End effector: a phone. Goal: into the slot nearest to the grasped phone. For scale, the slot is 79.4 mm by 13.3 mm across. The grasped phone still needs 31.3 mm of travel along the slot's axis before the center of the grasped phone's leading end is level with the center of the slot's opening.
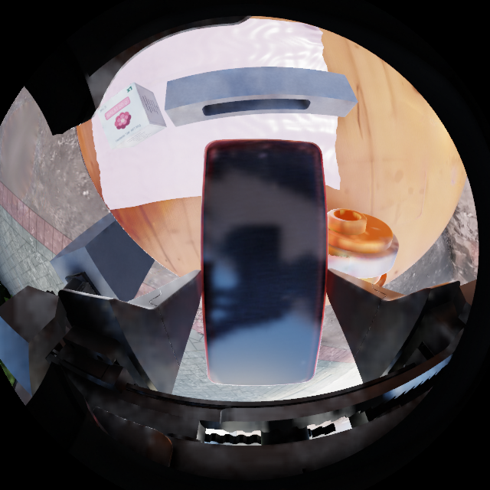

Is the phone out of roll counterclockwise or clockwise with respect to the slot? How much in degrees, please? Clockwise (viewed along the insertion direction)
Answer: 1.5 deg counterclockwise

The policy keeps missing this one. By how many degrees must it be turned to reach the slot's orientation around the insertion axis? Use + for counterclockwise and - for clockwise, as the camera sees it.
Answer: -1.5°

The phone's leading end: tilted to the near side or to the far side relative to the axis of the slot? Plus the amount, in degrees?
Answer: 4.4 deg to the far side

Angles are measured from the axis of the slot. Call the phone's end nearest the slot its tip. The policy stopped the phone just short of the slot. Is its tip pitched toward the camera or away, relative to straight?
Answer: Its tip is pitched away from the camera.

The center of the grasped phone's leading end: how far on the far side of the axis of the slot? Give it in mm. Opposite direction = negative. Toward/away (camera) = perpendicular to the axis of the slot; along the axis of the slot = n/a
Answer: 2

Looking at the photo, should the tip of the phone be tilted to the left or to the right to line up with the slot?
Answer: To the left.

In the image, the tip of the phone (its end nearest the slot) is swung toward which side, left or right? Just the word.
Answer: right
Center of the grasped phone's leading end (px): [263, 140]
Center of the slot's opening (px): [257, 104]
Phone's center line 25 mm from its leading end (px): [264, 174]
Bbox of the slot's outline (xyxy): [202, 98, 310, 115]
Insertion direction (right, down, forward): [-0.12, -0.99, -0.06]
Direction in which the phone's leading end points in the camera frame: [0.00, -1.00, 0.00]
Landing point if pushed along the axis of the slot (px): [257, 106]
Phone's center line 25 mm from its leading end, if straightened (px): [269, 174]
